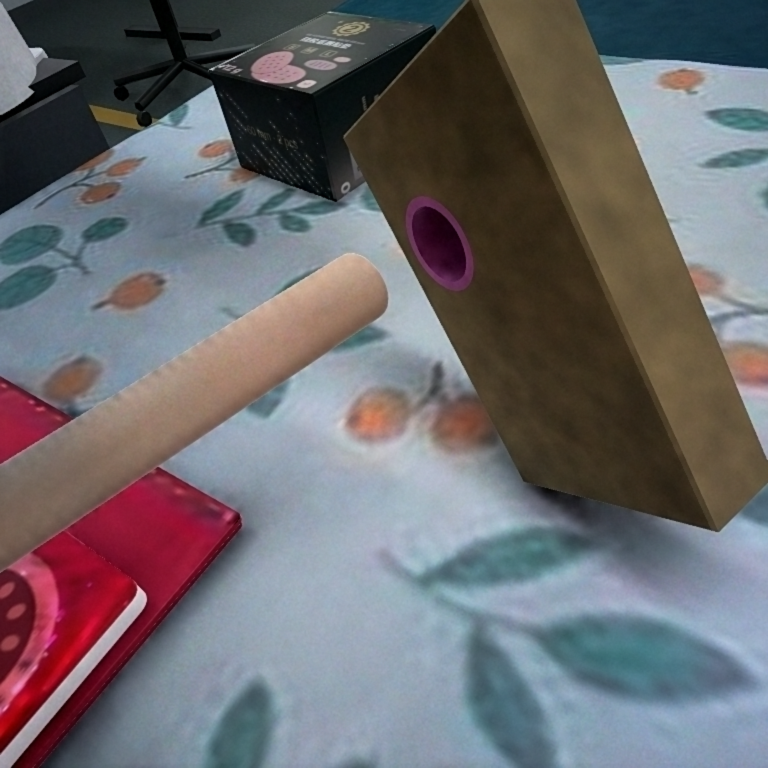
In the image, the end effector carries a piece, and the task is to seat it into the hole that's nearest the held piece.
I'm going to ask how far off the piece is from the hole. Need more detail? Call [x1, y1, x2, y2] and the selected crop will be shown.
[130, 50, 530, 450]
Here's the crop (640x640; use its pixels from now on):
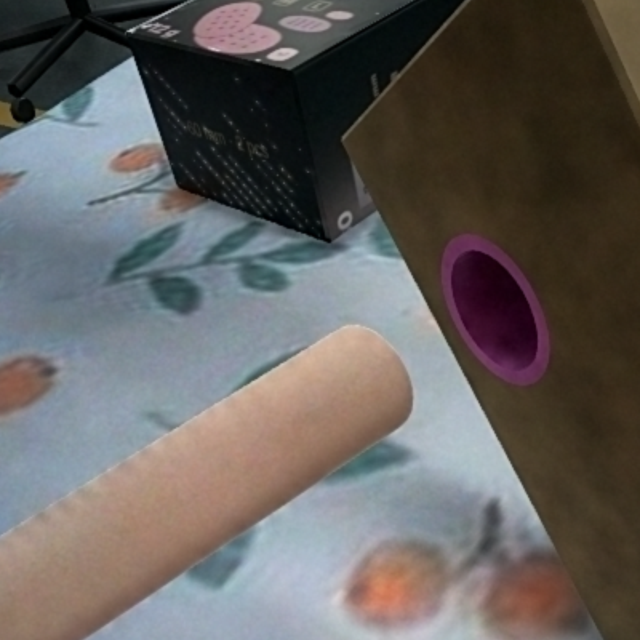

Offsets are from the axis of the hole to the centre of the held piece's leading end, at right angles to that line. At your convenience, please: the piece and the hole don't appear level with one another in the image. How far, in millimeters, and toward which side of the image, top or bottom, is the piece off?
Toward the top, 1.0 mm

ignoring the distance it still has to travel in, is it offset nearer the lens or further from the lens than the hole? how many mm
nearer the lens, 4.3 mm

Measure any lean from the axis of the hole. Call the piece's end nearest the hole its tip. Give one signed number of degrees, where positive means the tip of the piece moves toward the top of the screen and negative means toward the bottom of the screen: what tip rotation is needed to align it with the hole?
-2

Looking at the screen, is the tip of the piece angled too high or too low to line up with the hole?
Too high
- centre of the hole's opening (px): [493, 312]
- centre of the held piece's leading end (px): [393, 363]
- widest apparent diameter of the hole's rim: 132 px
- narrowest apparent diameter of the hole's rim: 68 px
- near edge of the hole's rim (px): [524, 294]
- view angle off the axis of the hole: 59°
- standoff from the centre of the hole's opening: 19.9 mm
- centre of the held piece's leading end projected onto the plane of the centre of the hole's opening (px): [503, 298]
